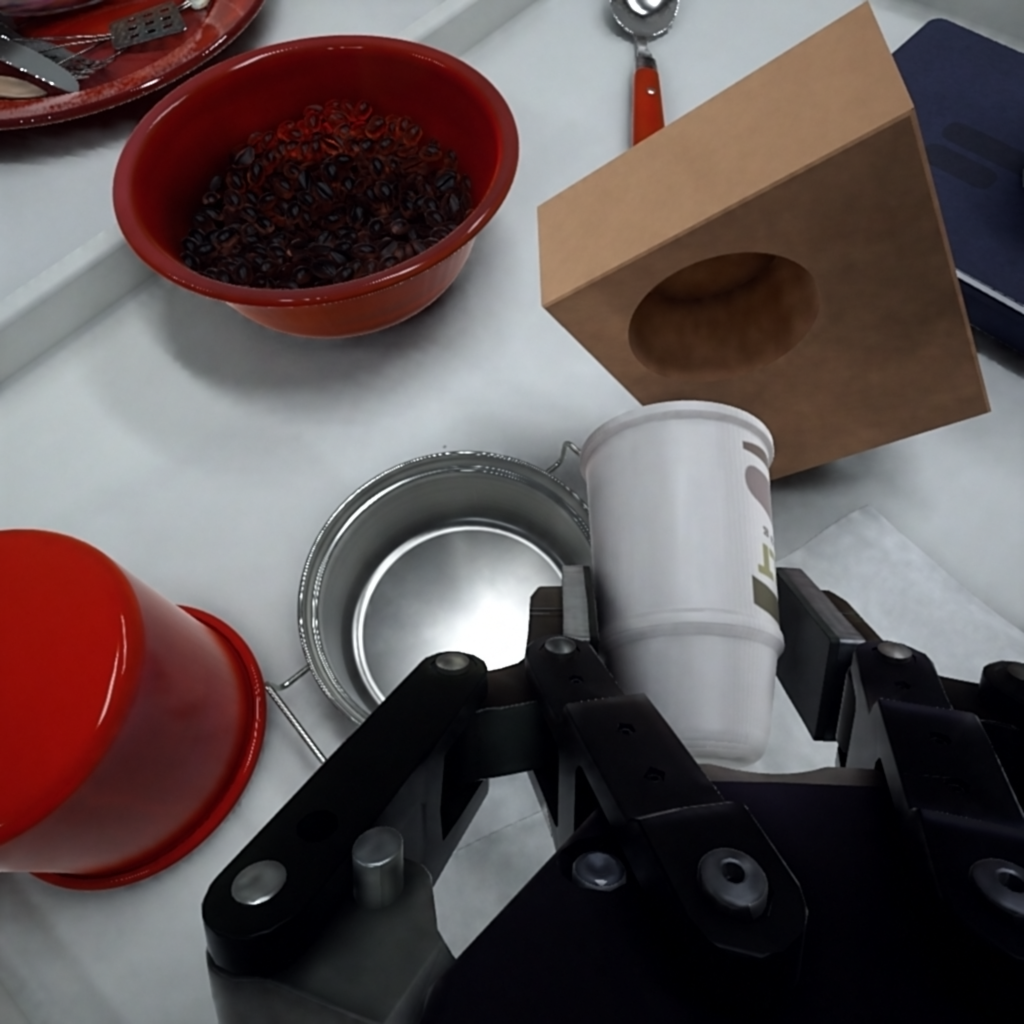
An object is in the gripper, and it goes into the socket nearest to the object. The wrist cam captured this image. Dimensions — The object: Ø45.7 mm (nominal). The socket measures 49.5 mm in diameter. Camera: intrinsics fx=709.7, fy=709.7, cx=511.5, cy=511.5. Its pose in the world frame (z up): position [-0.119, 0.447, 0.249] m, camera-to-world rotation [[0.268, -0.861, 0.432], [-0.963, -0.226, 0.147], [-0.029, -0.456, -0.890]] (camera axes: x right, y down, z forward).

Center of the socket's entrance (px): (721, 324)
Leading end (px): (673, 455)
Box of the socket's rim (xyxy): [628, 252, 820, 381]
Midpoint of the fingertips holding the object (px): (674, 602)
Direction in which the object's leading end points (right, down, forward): [0.04, -0.89, 0.46]
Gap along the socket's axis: 40 mm
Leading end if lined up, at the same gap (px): (746, 450)
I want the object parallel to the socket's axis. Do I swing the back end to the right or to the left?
Right
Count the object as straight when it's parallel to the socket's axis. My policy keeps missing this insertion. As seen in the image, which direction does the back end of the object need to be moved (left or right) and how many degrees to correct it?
Right, 3 degrees
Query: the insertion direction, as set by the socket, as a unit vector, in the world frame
[0.96, 0.28, 0.00]
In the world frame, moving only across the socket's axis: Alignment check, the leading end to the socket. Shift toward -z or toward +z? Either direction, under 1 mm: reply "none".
+z
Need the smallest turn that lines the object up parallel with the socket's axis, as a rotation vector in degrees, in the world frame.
[0, 0, 3]
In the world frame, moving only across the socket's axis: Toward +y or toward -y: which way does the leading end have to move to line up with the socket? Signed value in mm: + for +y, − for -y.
-17
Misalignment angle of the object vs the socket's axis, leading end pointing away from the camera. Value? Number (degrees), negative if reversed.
1
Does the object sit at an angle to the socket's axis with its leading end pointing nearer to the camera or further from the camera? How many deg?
Further, 1°
